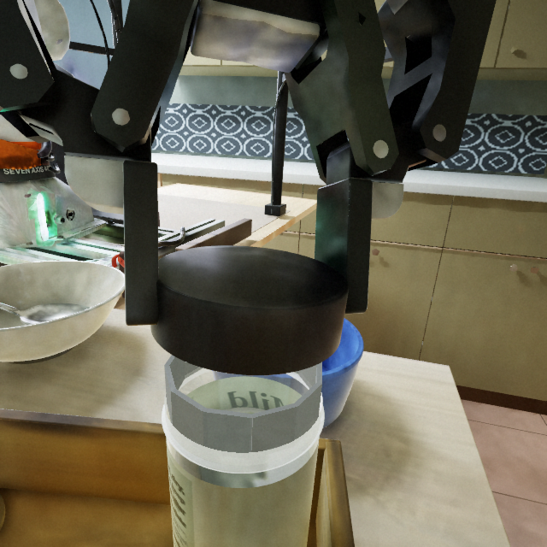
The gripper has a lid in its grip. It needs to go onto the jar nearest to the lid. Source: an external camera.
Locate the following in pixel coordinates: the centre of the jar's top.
[245, 362]
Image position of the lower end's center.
[247, 322]
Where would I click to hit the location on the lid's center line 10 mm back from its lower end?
[250, 289]
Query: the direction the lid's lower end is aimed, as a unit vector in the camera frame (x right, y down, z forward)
[-0.10, 0.94, 0.31]
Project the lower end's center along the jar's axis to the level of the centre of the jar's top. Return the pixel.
[246, 361]
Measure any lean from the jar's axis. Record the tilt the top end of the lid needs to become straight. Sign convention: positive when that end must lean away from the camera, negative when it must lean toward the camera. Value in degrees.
-2°
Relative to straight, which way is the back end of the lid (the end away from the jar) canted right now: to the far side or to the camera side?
Far side
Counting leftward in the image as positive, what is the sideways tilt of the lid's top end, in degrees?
-3°
